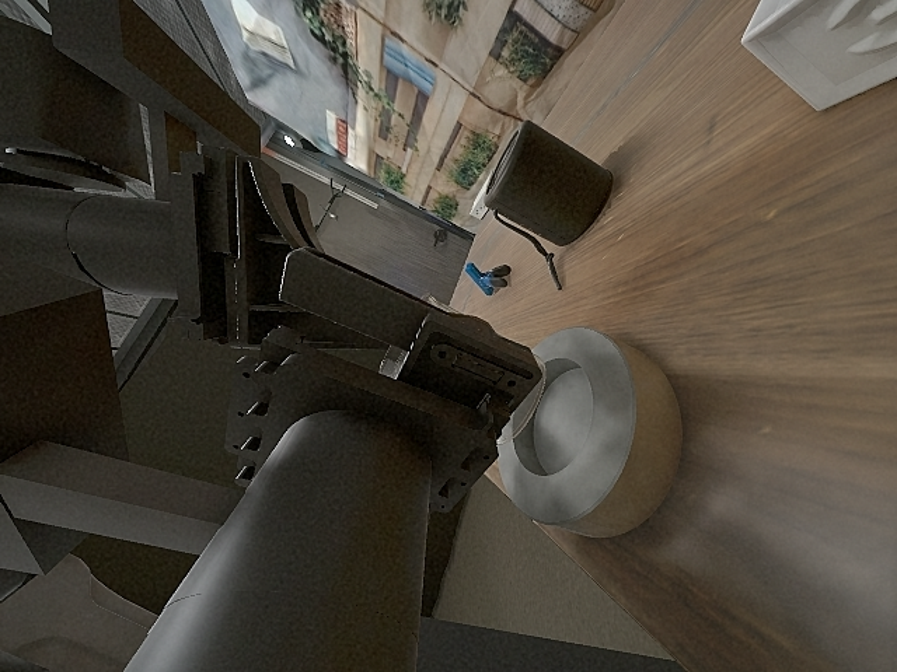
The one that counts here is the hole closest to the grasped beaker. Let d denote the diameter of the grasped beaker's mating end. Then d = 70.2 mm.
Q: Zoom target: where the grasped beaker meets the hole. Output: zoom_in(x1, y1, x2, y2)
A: zoom_in(410, 310, 640, 540)
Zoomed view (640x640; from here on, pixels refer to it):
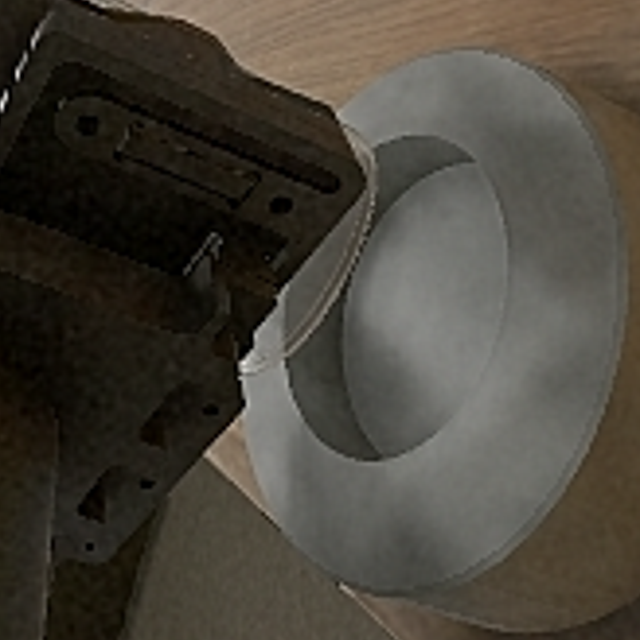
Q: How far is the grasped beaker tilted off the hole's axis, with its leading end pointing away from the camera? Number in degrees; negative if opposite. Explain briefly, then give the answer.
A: If it were straight, the grasped beaker would be seen about 60° from end-on
It's seen about 70° from end-on
Its tail end leans 70 - 60 = 10° away from the camera, so its leading end points towards the camera
Final answer: -10
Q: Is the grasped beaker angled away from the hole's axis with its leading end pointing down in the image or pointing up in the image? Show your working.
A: Leading end at (301, 253)
10 mm back along its center line: (267, 234)
If it were straight, that would be at (268, 240)
The difference has a component of 5.4 px up in the image
At about 3.87 px/mm, that's 5.4 / 3.87 = 1.4 mm
Its tail end leans asin(1.4 / 10) = 8° that way, so its leading end points down in the image
Final answer: Down
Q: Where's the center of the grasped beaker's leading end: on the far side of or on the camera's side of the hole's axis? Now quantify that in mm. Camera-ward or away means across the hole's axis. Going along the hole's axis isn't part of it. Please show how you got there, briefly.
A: Leading end at (301, 253), hole at (375, 284)
Gap along the axis ≈ 7.4 mm
Pushed straight in, it lands at (325, 262)
Its miss has a component of 54.5 px away from the camera
Scale that way ≈ 2.42 px/mm
Offset = 54.5 / 2.42 = 22.5 mm
Final answer: 22.5 mm to the far side
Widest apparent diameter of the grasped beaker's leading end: 261 px
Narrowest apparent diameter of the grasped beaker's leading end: 96 px
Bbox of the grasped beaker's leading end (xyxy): [234, 140, 381, 376]
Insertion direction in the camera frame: [0.90, 0.38, 0.20]
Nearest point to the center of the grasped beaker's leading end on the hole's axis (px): (348, 274)
